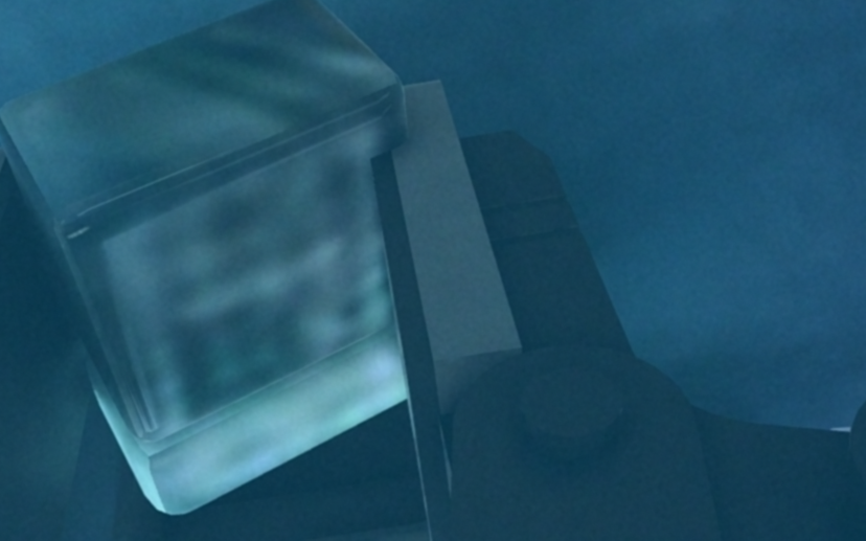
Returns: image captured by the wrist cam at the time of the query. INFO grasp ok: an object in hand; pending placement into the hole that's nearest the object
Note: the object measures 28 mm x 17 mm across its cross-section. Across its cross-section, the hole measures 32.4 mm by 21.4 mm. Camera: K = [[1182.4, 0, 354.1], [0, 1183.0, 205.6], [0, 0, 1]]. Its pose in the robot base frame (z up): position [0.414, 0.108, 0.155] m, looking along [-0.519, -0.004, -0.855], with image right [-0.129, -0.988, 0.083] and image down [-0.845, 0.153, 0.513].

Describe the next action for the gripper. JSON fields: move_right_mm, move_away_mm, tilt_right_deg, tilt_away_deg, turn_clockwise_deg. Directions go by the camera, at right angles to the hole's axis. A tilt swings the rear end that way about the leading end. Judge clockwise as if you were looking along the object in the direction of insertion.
{"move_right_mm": 0.1, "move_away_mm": 7.8, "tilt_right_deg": 1, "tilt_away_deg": 12, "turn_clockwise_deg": 23}
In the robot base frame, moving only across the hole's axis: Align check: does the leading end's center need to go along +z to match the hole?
no
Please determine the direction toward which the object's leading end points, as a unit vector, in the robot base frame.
[-0.98, 0.01, -0.21]
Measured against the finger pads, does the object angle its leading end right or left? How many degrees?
left, 1°
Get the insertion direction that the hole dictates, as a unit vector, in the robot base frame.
[-1.00, 0.00, 0.00]
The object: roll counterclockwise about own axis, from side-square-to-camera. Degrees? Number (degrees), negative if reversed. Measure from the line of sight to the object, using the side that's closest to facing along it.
15
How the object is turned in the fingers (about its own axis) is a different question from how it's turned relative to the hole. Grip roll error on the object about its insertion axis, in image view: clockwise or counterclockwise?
counterclockwise
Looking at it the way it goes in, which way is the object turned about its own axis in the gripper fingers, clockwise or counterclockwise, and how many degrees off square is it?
24° counterclockwise
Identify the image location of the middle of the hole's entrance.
(285, 465)
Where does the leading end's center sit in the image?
(270, 398)
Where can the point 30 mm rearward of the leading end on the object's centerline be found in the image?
(210, 152)
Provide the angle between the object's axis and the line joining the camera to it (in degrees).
39°
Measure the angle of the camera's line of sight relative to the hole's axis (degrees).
47°
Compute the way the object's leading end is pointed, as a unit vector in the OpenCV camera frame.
[0.10, 0.72, 0.68]
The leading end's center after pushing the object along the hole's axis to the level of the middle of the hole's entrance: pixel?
(296, 519)
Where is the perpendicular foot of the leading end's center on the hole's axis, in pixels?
(259, 347)
